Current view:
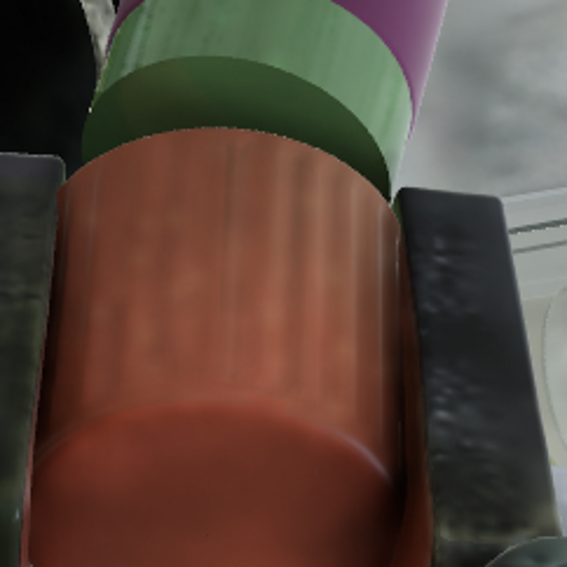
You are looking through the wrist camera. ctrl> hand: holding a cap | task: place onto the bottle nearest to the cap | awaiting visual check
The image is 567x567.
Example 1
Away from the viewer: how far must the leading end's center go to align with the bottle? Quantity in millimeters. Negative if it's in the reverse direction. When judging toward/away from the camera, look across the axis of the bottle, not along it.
-1.6

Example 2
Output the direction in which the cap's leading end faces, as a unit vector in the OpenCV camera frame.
[0.03, -0.74, 0.67]

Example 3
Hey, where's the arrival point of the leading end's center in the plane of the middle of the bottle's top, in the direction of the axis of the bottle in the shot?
(239,193)

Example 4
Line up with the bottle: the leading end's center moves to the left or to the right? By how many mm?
0.7 mm left

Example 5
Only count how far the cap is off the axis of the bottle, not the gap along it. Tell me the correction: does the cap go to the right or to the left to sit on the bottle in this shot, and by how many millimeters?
To the left, 0.7 millimeters

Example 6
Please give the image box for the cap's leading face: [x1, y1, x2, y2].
[33, 124, 407, 383]

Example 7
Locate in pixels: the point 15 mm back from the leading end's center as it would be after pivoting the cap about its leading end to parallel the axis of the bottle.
(167,440)

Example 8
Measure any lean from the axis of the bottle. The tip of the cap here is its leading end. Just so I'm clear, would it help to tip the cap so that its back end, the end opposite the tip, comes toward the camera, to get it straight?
No

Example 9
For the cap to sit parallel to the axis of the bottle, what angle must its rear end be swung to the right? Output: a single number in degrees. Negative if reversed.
-9.8

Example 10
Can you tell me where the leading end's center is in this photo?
(220,260)

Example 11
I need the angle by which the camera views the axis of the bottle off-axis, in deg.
46.9

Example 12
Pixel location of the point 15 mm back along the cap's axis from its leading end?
(211,442)
